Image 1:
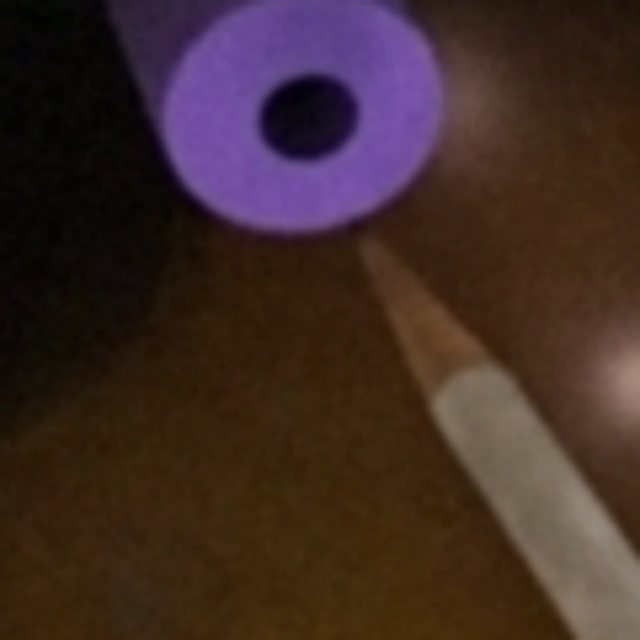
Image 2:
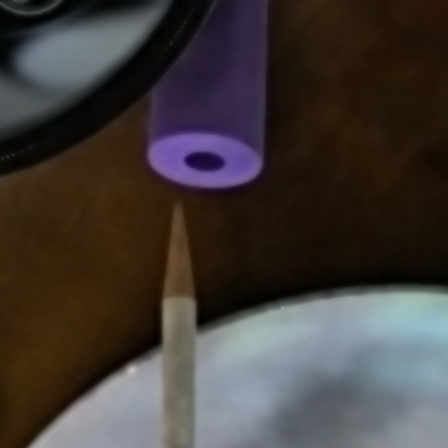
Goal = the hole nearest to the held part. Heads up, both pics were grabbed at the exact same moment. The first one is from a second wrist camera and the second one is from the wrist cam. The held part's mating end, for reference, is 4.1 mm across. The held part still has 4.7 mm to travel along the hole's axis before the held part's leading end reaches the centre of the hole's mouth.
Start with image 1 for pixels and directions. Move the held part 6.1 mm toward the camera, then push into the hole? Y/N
No. Swing the held part's back end 6 degrees left, pivoting on its leading end. Then make that move, and push it straight in.
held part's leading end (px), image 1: (352, 220)
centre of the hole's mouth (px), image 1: (309, 119)
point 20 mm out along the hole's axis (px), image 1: (397, 299)
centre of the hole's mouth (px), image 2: (204, 161)
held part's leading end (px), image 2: (178, 192)
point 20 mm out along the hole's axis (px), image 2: (197, 263)
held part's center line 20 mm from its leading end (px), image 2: (178, 297)
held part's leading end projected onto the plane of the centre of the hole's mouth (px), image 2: (180, 170)
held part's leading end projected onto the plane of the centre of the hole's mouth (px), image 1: (334, 182)
